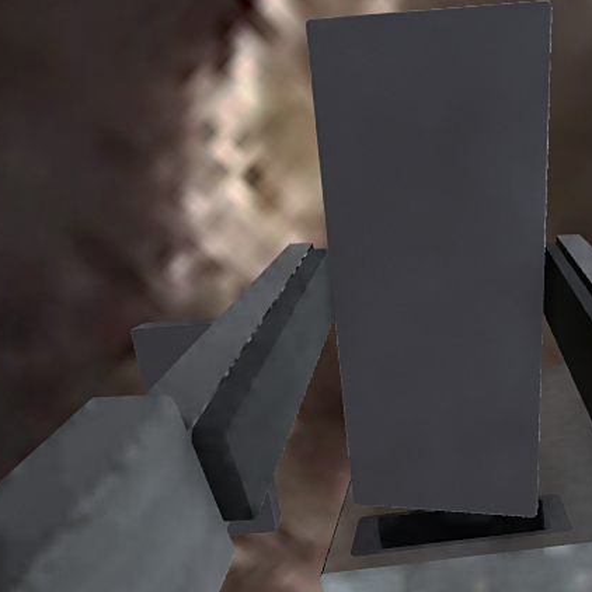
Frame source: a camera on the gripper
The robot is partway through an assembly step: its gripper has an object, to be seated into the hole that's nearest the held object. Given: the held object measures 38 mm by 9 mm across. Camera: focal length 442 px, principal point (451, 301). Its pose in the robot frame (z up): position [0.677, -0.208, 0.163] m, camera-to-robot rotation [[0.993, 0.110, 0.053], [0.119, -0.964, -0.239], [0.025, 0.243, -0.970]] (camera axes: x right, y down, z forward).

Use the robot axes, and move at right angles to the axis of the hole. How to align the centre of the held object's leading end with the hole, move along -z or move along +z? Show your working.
Move right ≈ 2.4 mm, along [0.97, 0.24, -0.07]
Move farther from the camera ≈ 1.9 mm, along [-0.07, -0.02, -1.00]
z: 2.4 × -0.07 + 1.9 × -1.0 = -2.1 mm
=> -z

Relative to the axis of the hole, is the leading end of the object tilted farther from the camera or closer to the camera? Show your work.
Leading end at (445, 497)
50 mm back along its center line: (437, 265)
If it were straight, that would be at (412, 266)
The difference has a component of 1.1 px closer to the camera
At about 0.88 px/mm, that's 1.1 / 0.88 = 1.2 mm
Its rear end leans asin(1.2 / 50) = 1° that way, so its leading end points farther from the camera
=> farther

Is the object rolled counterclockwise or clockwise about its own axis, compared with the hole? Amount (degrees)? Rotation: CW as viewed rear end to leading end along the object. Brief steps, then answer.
Across its leading end, its midline runs from (359, 491) to (536, 503)
Matched to the hole, that would run from (355, 501) to (534, 494)
So it's rolled about 9° clockwise
=> clockwise, 9 degrees

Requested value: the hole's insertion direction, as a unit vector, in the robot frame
[0.24, -0.97, 0.00]

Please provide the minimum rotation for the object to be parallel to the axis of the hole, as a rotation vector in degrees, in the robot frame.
[-1, 0, 5]

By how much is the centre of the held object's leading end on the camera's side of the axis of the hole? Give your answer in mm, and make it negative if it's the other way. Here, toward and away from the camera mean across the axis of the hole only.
1.9

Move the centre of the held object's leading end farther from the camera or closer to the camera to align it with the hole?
farther

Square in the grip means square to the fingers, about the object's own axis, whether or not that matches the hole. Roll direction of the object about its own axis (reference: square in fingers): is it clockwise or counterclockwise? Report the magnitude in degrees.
clockwise, 9 degrees

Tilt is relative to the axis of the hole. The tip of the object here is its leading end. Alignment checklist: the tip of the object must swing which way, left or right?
right

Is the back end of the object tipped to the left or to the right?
right

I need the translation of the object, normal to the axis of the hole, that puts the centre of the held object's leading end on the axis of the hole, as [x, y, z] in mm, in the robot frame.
[2.2, 0.5, -2.0]
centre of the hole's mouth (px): (460, 523)
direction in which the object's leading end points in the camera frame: [0.03, 0.96, 0.26]
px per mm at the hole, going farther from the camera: 3.3
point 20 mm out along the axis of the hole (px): (449, 443)
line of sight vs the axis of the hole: 49 degrees
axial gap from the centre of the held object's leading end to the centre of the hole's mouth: 8.6 mm
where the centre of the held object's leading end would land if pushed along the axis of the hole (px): (450, 531)
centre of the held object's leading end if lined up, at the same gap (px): (455, 490)
